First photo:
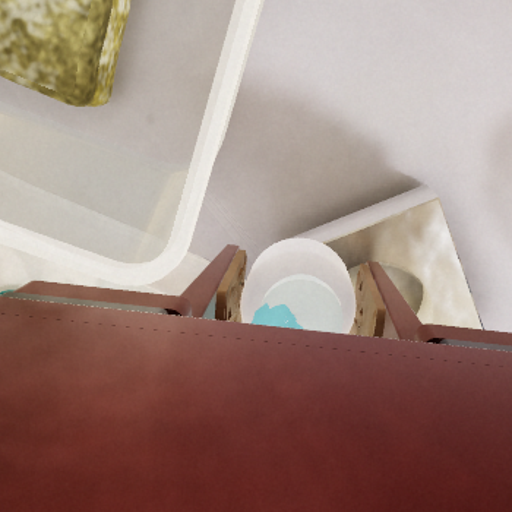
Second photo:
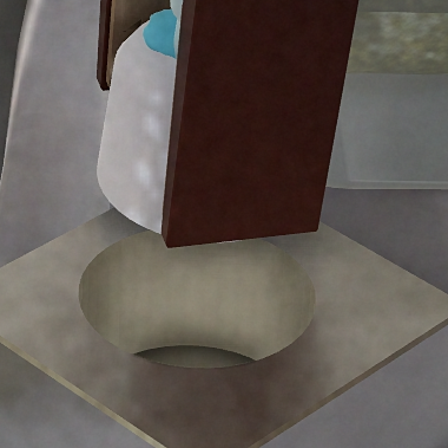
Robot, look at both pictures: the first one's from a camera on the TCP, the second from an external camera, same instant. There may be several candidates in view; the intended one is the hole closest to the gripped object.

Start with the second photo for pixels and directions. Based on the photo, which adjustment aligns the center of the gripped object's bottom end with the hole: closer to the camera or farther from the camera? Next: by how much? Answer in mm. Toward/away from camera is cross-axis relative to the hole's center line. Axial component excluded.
25.6 mm closer

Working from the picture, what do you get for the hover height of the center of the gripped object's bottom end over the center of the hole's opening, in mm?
2.9

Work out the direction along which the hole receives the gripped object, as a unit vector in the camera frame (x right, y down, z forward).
[-0.05, 0.83, 0.55]

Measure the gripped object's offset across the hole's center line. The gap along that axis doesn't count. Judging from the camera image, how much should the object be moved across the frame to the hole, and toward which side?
1.2 mm toward the right

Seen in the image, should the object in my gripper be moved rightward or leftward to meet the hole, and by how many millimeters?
Rightward, 1.2 mm

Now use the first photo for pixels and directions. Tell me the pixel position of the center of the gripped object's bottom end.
(299, 288)

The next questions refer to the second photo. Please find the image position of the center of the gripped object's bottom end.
(195, 181)

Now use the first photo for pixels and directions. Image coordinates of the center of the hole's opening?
(376, 316)

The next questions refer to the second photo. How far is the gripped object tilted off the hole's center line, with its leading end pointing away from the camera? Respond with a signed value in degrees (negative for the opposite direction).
2

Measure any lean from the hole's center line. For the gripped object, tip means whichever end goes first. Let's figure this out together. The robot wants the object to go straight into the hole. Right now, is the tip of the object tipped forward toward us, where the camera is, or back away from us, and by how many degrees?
Back away from us, 2 degrees.

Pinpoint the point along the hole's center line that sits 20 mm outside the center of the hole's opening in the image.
(203, 181)

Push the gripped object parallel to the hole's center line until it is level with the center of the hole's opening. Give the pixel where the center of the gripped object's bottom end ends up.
(194, 196)

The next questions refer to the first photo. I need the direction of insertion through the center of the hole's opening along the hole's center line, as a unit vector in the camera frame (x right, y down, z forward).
[0.04, -0.32, 0.95]

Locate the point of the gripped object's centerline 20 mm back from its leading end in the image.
(298, 307)

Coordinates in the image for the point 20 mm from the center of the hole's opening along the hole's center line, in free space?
(380, 343)

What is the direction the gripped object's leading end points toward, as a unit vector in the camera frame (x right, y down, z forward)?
[-0.04, -0.24, 0.97]

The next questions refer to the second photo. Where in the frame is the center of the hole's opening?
(197, 293)

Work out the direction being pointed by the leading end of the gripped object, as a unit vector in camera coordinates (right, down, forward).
[-0.15, 0.80, 0.58]

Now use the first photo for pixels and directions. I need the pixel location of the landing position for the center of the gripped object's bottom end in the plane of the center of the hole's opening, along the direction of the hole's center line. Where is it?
(300, 286)
